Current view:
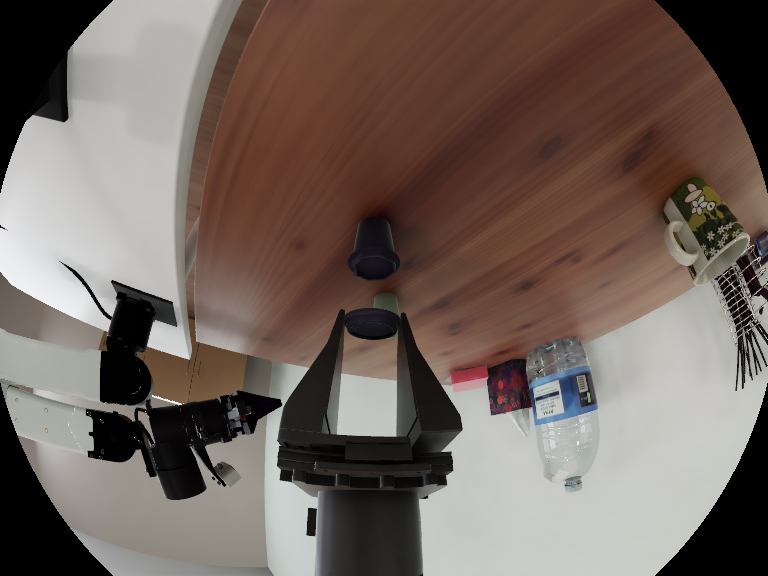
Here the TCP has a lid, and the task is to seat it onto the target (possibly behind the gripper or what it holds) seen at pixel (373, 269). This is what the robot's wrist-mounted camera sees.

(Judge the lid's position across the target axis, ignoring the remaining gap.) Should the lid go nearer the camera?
Yes
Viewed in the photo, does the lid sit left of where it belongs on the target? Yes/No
Yes
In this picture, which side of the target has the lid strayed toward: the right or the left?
It has strayed toward the left.
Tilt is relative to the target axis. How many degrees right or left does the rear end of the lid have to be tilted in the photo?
2° right.
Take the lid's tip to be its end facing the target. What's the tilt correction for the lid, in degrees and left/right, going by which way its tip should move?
2° left
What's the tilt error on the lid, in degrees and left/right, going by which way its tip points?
2° right
